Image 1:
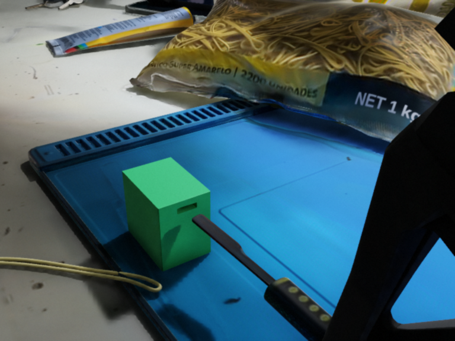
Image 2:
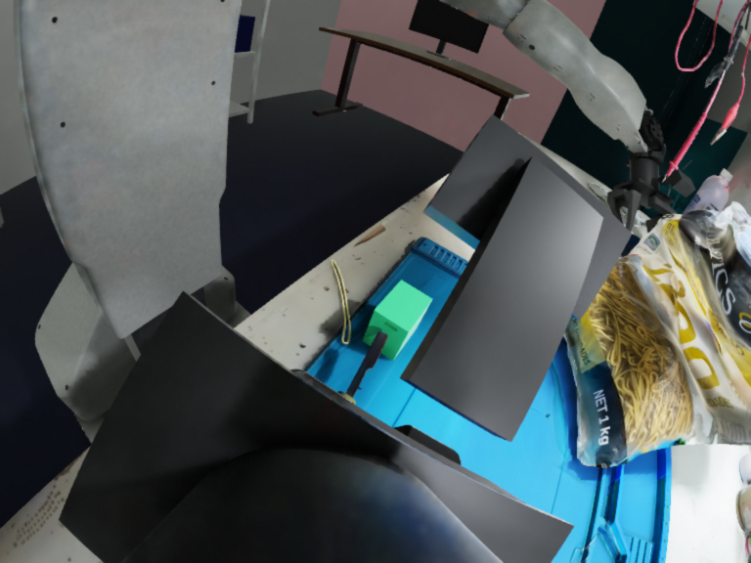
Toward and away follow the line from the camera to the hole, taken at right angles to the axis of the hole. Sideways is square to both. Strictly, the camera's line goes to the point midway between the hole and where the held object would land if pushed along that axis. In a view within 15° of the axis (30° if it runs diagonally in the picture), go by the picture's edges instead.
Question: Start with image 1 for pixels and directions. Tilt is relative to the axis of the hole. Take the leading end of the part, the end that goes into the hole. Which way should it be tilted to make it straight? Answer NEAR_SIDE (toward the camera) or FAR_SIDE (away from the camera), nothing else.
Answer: FAR_SIDE

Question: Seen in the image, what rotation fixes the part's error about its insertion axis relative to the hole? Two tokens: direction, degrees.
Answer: anticlockwise 10.7

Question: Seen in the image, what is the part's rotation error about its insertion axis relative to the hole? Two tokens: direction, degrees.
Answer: clockwise 10.7

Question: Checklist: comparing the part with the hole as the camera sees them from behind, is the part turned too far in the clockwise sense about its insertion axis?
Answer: Yes
